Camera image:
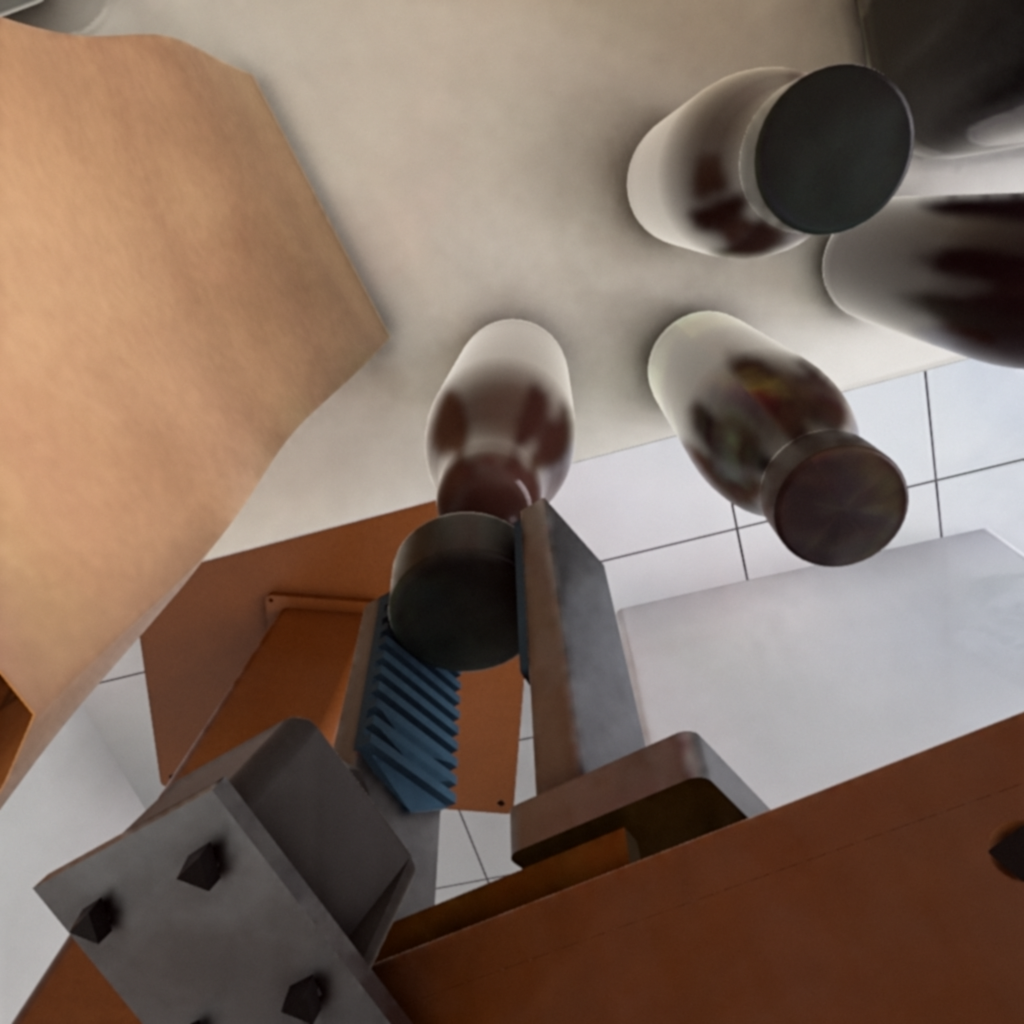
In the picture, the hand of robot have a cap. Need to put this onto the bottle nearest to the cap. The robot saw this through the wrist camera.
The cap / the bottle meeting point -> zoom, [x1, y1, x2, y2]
[320, 410, 630, 720]
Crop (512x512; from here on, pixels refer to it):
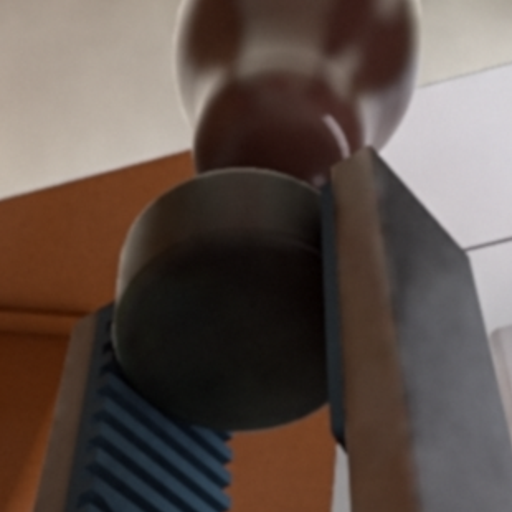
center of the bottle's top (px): (274, 171)
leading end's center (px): (240, 268)
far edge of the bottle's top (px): (261, 235)
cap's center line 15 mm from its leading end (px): (243, 340)
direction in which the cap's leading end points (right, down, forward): [-0.07, -0.52, 0.85]
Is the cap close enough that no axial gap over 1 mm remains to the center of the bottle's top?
no
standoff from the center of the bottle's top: 25.0 mm
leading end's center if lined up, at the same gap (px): (260, 243)
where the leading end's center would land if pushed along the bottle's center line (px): (257, 194)
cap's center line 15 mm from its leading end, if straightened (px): (228, 323)
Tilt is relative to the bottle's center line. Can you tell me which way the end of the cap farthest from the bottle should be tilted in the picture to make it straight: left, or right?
Left
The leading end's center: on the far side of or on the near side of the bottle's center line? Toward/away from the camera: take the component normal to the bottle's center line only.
far side
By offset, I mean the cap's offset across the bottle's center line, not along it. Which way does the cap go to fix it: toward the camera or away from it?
Toward the camera, 4.1 mm.
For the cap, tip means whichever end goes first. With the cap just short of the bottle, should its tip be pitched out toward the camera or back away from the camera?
Back away from the camera
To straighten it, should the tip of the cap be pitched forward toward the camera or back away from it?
The tip should be pitched back away from the camera.
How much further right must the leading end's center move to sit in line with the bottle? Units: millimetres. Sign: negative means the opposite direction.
1.9
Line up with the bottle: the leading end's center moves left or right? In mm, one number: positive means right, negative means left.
1.9
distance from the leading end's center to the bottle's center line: 4.5 mm
